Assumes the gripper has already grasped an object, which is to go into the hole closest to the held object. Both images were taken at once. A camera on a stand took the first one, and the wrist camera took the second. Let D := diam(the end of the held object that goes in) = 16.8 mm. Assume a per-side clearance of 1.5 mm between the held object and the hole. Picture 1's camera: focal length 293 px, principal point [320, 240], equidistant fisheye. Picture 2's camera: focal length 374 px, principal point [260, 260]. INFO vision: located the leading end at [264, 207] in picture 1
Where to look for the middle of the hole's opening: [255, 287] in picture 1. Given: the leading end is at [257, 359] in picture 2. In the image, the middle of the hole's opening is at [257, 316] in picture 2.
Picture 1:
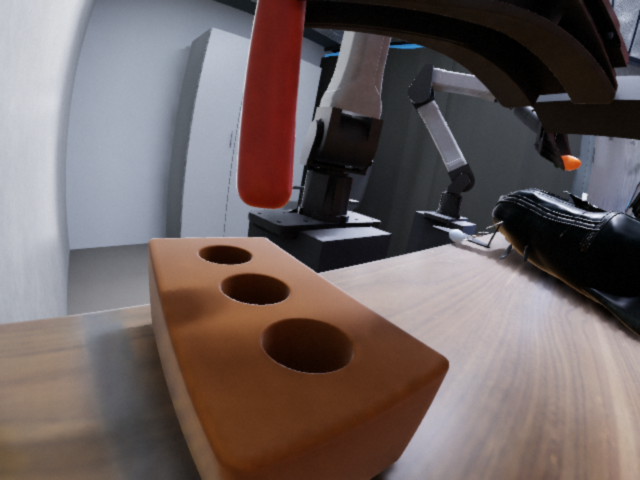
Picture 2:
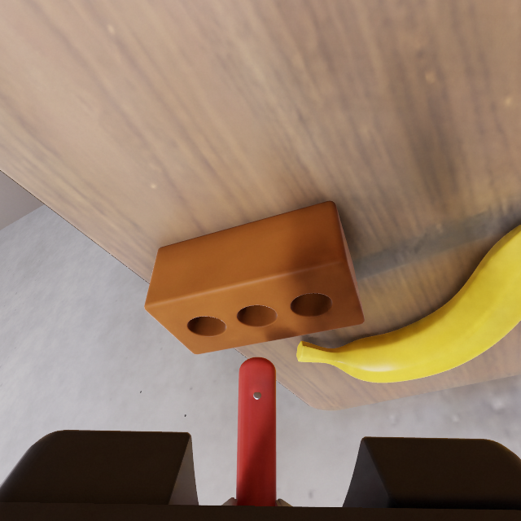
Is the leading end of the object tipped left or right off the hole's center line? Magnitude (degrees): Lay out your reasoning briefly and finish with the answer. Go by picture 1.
Leading end at [264, 207]
50 mm back along its center line: [285, 25]
If it were straight, that would be at [297, 25]
The difference has a component of 11.7 px left
At about 3.78 px/mm, that's 11.7 / 3.78 = 3.1 mm
Its tail end leans asin(3.1 / 50) = 4° that way, so its leading end points right
So: 4° right
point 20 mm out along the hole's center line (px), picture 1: [262, 219]
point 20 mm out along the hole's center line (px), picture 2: [257, 353]
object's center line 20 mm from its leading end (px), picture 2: [257, 404]
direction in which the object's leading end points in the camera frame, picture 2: [0.01, -0.79, 0.61]
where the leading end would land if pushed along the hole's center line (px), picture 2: [257, 316]
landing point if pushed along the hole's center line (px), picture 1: [255, 287]
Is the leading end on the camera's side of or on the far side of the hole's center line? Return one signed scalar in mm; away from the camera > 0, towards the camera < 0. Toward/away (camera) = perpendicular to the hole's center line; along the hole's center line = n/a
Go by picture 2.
0.0
